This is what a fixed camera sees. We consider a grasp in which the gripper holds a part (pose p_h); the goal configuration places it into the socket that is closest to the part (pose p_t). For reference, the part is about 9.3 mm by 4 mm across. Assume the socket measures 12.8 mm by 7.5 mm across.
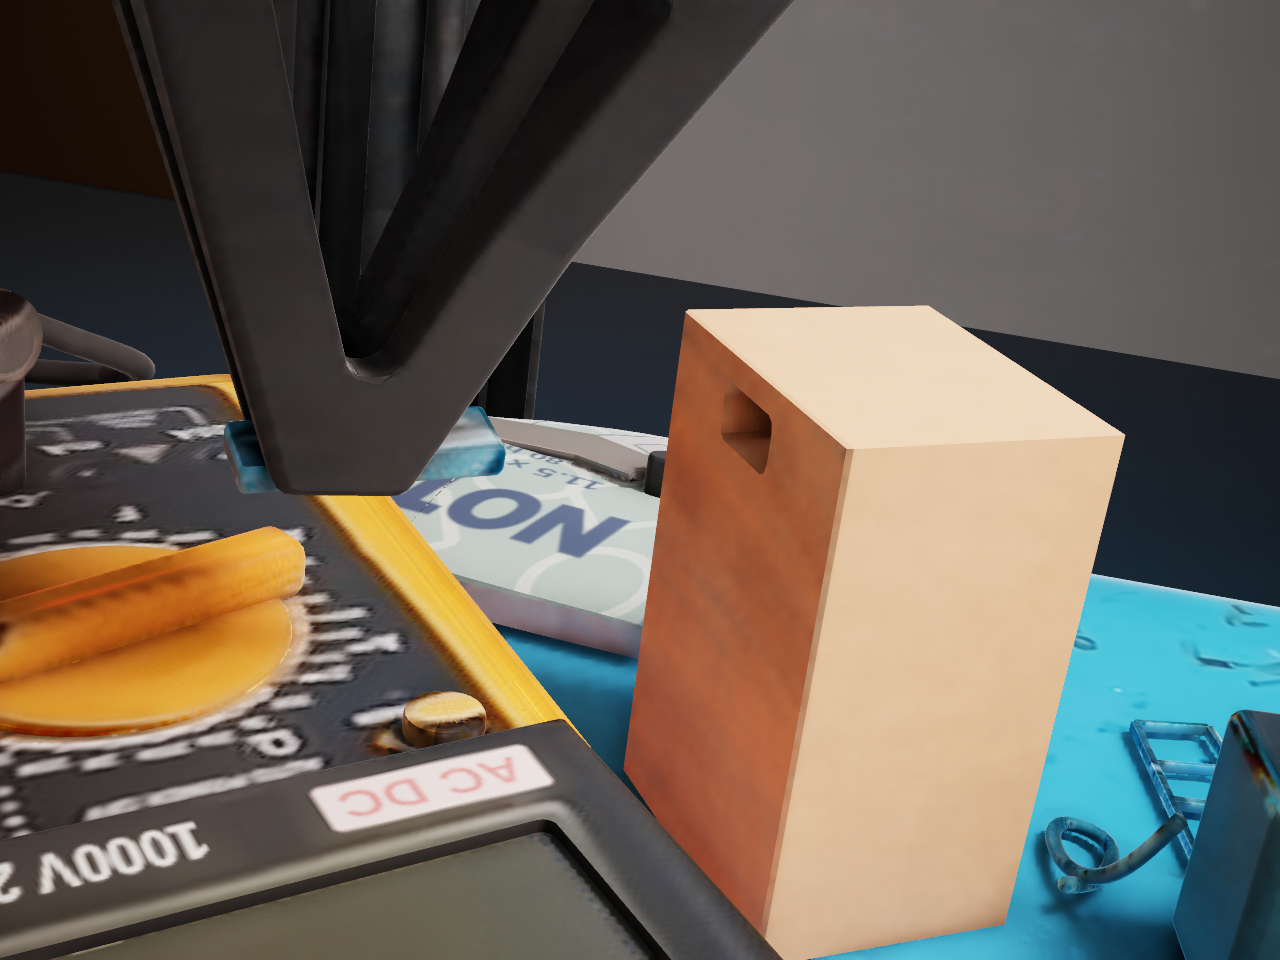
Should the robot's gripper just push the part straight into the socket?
No. Roll the part 10.3 degrees anticlockwise, as seen from its rear end. Then slide it straight in.
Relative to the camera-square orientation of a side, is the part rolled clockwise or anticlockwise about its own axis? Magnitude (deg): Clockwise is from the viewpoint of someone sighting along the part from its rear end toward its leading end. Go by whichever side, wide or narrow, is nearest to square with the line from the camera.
34.8 degrees clockwise
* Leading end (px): (494, 439)
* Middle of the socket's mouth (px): (745, 427)
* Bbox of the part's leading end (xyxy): [479, 402, 509, 478]
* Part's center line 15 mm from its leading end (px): (362, 448)
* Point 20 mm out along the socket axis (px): (588, 435)
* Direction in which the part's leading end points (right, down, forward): [0.92, -0.07, 0.39]
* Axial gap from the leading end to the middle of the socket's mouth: 31.4 mm
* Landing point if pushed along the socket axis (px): (747, 428)
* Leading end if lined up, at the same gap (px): (492, 439)
